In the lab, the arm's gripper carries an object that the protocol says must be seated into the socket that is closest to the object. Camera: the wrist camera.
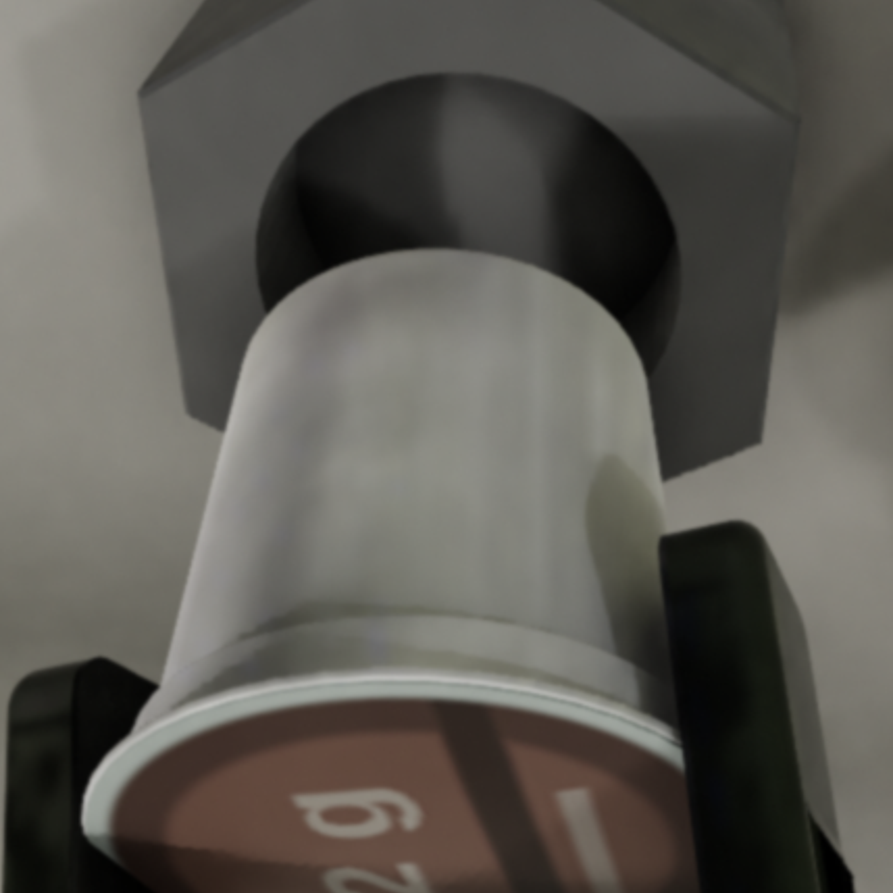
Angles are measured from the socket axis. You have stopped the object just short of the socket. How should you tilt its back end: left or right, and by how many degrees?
Left, 7°

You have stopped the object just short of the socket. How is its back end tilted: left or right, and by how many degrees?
Right, 7°
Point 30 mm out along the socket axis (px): [423, 464]
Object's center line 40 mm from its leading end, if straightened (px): [375, 697]
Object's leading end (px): [445, 393]
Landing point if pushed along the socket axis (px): [458, 335]
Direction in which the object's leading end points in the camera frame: [0.01, -0.80, 0.60]

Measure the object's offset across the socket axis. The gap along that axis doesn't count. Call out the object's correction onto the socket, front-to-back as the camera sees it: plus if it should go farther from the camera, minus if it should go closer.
-5.8 mm
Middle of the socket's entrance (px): [466, 281]
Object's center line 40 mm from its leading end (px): [425, 789]

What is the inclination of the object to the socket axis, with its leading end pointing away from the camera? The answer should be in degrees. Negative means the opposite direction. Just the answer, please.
-14

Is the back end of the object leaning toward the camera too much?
No
